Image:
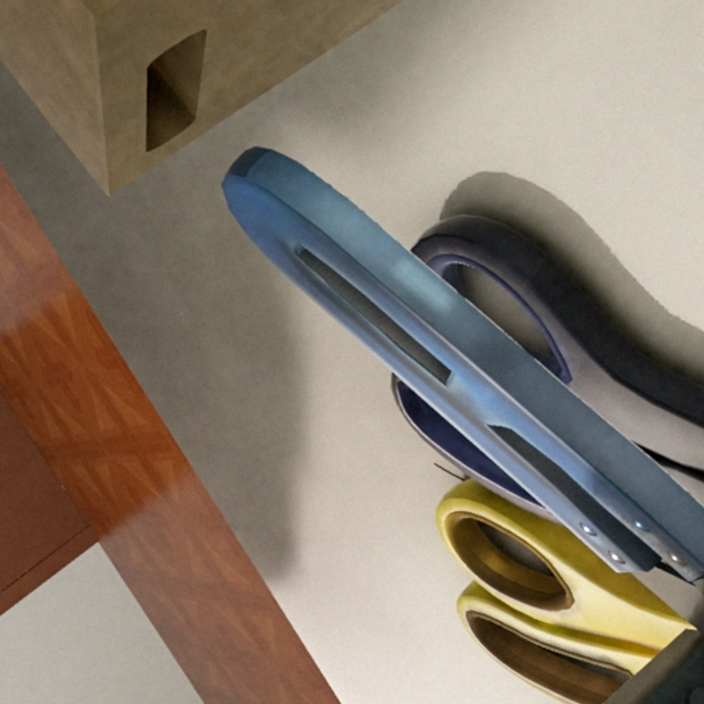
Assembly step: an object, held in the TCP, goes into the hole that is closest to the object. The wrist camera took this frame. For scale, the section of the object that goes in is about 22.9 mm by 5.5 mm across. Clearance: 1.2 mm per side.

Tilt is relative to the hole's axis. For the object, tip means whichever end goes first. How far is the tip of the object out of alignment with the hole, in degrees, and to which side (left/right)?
10 degrees, left
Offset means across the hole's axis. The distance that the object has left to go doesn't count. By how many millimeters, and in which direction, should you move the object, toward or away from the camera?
4 mm toward the camera
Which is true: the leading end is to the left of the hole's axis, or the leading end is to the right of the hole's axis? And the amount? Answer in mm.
0 mm
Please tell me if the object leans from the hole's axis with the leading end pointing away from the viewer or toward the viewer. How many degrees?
Toward, 2°
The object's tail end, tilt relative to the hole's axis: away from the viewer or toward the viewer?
Away
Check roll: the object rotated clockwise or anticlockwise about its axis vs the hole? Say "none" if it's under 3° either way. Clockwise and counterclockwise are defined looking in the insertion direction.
none
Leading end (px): (231, 166)
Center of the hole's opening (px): (173, 96)
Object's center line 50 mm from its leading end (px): (551, 447)
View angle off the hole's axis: 71°
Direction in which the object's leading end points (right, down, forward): [-0.75, -0.66, 0.05]
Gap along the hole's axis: 10 mm
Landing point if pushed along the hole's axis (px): (181, 104)
